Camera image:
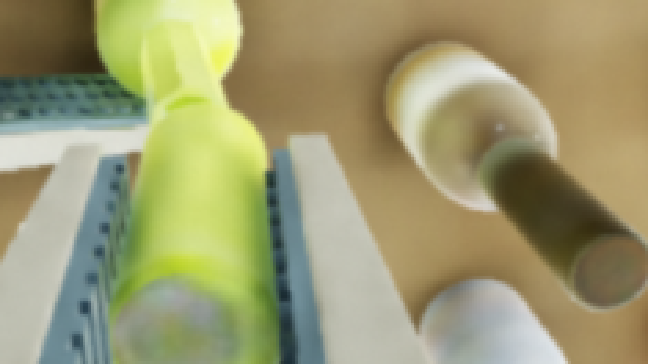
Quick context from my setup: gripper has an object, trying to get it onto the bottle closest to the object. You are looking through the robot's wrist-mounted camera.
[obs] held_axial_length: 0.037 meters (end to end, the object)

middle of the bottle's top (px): (190, 123)
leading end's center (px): (204, 157)
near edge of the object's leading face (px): (190, 101)
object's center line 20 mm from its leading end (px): (199, 241)
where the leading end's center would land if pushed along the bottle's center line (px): (189, 103)
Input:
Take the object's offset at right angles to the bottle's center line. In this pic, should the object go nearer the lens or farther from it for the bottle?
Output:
Farther
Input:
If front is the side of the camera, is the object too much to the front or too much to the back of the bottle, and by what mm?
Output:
Too much to the front, 3.4 mm.
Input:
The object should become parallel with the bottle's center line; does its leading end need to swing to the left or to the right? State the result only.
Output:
left
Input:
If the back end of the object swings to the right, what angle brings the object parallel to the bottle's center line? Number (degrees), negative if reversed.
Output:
8
